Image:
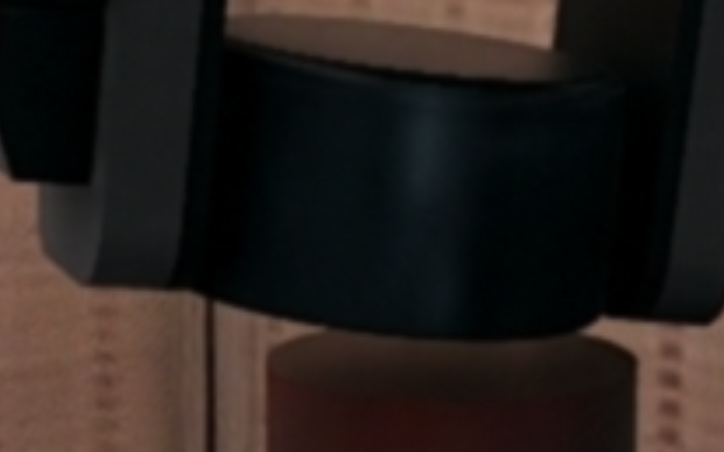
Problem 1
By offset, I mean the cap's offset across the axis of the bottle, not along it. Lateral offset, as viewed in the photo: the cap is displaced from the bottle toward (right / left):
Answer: Left

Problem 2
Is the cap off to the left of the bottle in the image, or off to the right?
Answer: It's off to the left.

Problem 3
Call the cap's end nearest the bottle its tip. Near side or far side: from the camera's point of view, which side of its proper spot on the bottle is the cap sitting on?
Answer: Far side

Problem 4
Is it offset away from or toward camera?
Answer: Away

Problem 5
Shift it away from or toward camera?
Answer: Toward

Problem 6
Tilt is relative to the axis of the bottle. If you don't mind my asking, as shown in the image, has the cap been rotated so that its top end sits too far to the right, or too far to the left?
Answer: Its top end sits 6.5° too far to the right.
